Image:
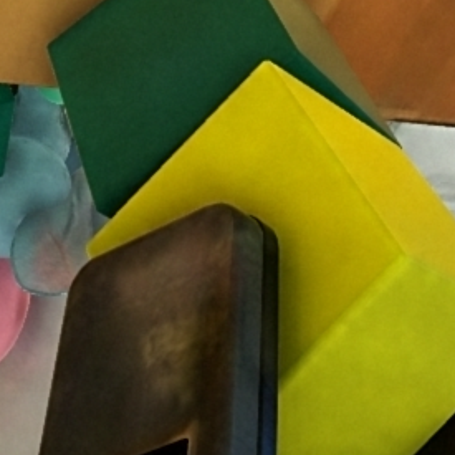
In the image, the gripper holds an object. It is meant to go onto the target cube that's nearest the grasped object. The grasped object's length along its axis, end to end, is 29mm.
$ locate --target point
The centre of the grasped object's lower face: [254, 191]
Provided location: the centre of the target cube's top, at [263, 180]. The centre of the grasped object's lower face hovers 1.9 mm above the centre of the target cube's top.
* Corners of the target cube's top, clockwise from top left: [92, 213], [298, 50], [407, 152], [233, 290]
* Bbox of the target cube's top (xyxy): [92, 50, 407, 290]
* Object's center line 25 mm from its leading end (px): [356, 364]
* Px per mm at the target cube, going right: 8.4
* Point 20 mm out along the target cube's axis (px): [330, 320]
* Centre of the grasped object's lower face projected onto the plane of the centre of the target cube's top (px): [248, 179]
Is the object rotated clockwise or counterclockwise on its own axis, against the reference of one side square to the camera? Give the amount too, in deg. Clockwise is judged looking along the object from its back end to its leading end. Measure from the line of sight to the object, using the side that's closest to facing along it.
Counterclockwise, 21°
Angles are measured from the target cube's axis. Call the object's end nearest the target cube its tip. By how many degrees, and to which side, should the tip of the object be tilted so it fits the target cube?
4° to the right
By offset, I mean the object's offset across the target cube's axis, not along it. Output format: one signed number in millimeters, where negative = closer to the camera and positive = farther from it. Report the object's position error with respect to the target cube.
-2
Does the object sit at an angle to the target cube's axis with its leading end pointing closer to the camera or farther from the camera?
Farther
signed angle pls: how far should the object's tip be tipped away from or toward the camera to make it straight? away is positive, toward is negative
-2°
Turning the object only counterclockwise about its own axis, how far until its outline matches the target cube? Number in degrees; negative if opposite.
-6
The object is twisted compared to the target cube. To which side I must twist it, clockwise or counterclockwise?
Clockwise
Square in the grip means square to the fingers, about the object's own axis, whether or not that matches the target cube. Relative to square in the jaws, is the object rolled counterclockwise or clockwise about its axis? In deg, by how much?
Counterclockwise, 3°
